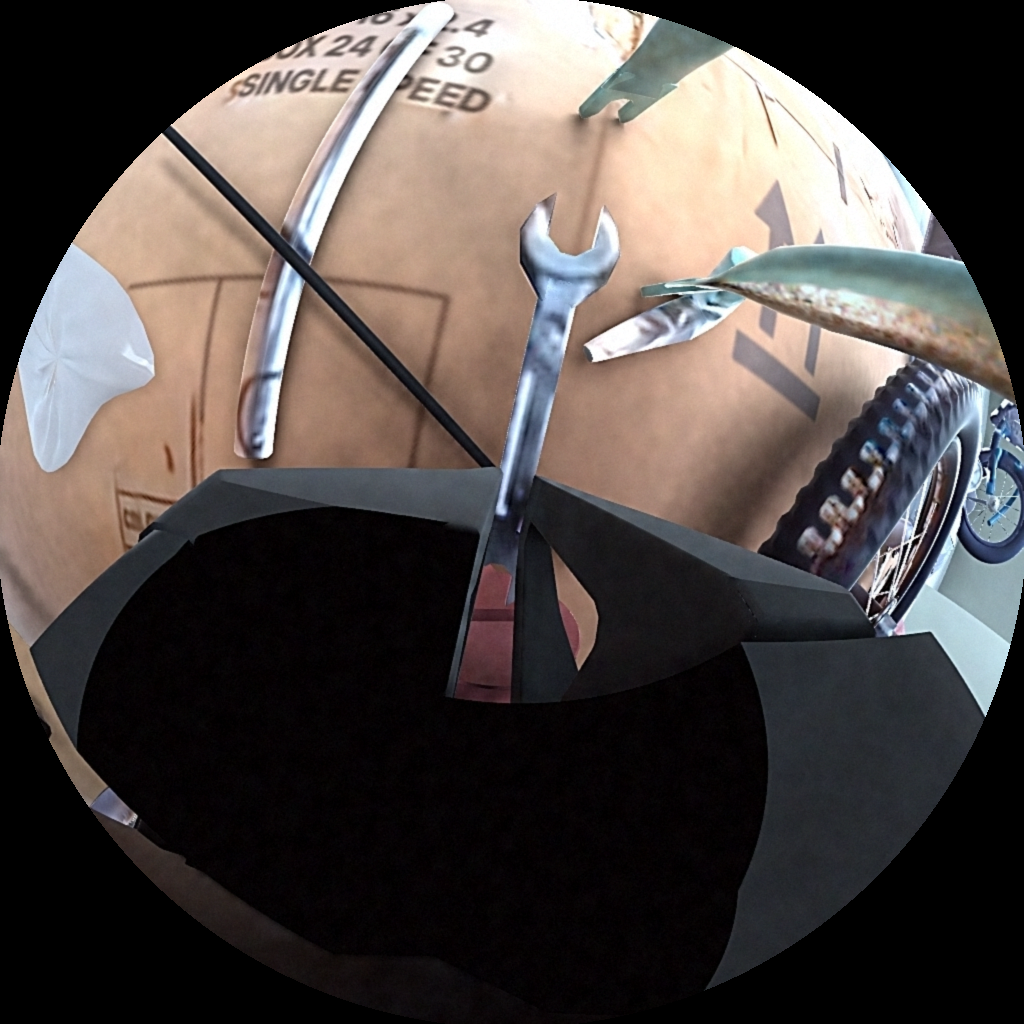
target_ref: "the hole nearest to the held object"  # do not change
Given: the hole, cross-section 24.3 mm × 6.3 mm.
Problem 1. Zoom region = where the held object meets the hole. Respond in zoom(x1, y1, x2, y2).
zoom(360, 310, 680, 630)
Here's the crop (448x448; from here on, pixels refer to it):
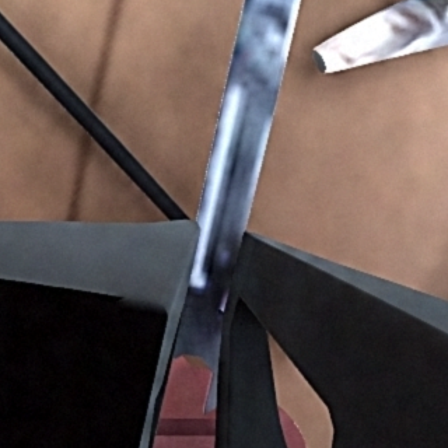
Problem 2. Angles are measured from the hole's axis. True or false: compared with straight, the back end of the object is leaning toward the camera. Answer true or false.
true
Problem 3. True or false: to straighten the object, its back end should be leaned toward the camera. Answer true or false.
false
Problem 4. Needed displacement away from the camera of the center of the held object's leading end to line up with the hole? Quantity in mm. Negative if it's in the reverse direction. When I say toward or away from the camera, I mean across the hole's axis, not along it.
-3
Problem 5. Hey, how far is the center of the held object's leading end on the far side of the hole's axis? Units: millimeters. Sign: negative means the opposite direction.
3
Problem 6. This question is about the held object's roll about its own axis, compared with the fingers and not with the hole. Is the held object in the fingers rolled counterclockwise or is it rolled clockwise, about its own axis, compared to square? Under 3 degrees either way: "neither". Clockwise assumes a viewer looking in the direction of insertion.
neither
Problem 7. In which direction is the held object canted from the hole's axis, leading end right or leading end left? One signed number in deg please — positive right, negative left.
-1.3
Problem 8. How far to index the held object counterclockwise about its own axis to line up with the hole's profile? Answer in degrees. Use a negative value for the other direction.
12.8
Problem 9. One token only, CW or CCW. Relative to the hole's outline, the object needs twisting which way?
CCW
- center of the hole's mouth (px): (177, 427)
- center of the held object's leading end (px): (179, 407)
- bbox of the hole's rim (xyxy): [119, 416, 234, 435]
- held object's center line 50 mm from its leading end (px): (230, 184)
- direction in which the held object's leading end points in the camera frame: [-0.21, 0.89, 0.41]
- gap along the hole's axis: 3 mm
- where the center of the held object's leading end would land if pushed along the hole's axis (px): (177, 418)
